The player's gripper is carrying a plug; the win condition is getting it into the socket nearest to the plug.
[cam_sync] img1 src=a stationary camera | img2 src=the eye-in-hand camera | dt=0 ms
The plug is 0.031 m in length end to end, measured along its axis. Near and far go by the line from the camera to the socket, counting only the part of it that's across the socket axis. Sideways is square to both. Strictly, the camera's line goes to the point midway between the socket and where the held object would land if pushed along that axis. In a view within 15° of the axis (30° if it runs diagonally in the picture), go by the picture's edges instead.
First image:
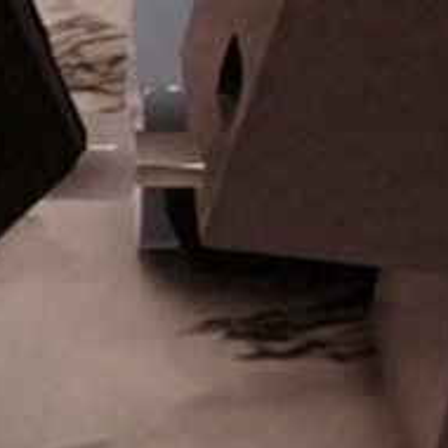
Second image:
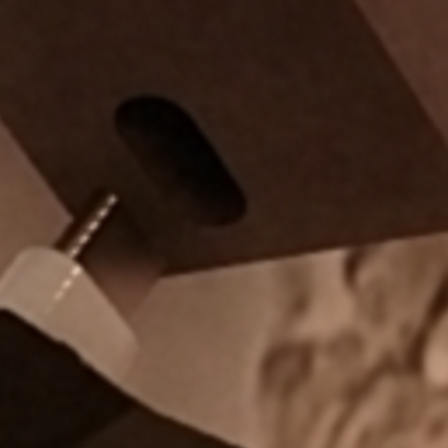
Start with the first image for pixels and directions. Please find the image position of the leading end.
[200, 158]
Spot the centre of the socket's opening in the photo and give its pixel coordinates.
[229, 83]
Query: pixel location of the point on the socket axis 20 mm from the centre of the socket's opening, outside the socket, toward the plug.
[36, 62]
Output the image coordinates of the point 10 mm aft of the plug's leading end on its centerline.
[104, 157]
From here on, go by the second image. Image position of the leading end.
[130, 228]
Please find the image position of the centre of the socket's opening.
[179, 162]
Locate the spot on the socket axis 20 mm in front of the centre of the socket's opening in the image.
[42, 368]
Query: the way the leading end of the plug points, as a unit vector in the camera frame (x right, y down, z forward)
[0.50, -0.62, 0.61]
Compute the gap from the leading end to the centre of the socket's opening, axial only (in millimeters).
1.4 mm
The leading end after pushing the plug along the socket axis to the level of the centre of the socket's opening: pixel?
[139, 215]
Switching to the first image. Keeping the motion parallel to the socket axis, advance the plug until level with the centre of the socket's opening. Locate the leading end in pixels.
[213, 160]
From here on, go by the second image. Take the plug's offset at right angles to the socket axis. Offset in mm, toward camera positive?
-7.6 mm
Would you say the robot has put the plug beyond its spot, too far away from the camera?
Yes
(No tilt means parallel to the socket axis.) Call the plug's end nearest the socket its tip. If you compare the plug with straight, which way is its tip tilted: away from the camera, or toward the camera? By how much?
Toward the camera, 5.3 degrees
